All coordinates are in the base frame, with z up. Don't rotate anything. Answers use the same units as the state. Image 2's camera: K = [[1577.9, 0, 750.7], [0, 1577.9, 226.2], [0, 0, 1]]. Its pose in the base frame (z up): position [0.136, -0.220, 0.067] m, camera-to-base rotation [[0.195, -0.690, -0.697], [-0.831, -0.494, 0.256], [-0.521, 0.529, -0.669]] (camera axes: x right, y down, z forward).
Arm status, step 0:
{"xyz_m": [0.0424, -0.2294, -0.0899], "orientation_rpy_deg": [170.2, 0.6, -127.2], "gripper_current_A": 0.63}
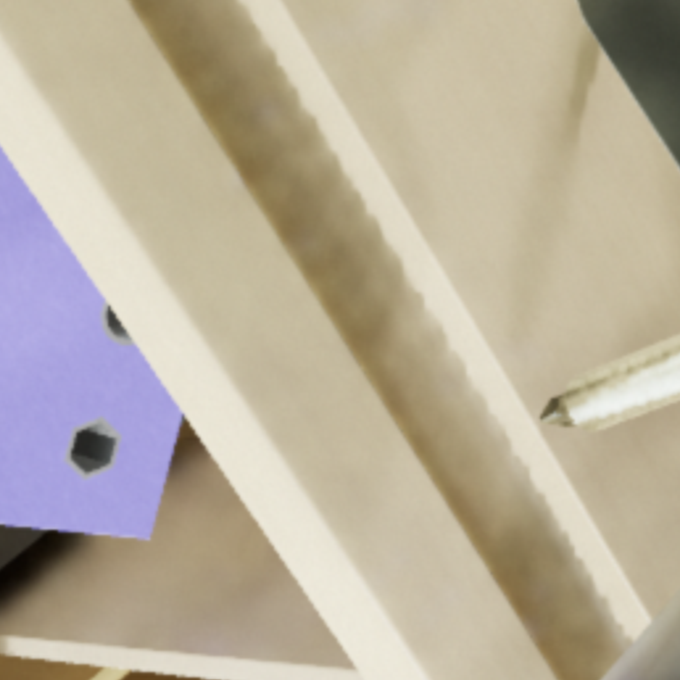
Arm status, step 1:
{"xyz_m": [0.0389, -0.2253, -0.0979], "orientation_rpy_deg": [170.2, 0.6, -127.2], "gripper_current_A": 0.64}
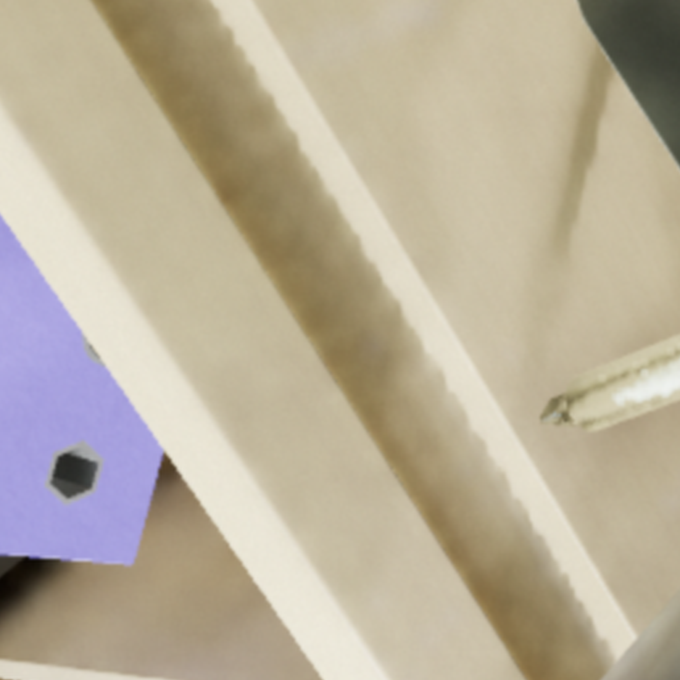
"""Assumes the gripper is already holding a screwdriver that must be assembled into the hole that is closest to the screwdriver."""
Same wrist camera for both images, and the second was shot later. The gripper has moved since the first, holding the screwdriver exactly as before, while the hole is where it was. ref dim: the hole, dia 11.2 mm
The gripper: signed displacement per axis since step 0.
[-0.0035, 0.0041, -0.0080]

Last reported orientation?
[170.2, 0.6, -127.2]

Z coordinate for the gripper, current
-0.0979

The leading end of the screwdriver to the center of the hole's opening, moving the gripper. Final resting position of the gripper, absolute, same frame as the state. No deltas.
[-0.0224, -0.1205, -0.0980]
